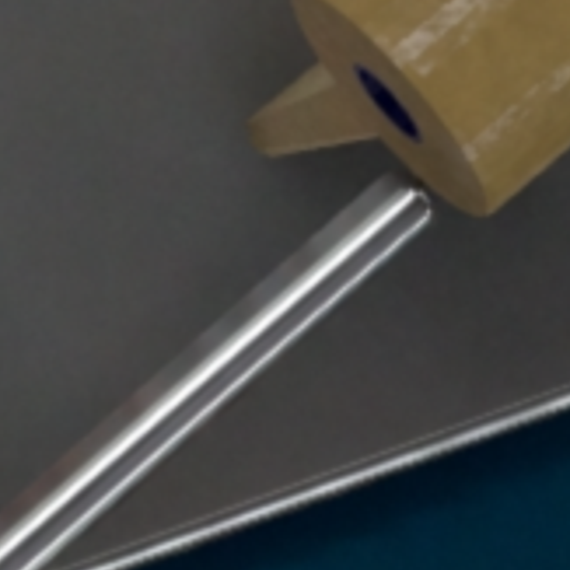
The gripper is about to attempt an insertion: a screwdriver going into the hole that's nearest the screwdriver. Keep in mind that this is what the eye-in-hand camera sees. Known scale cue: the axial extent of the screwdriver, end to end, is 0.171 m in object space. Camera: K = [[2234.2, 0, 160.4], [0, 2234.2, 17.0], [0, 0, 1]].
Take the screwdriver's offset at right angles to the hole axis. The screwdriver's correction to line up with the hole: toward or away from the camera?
Toward

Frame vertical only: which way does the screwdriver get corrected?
Toward the top
